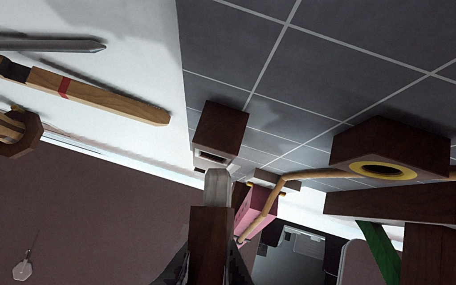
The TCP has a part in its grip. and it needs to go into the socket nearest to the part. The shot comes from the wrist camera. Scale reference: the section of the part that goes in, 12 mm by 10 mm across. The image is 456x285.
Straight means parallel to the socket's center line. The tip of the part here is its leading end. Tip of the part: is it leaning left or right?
Left.
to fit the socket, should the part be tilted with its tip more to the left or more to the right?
right
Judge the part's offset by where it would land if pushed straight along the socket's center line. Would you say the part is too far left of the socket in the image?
No
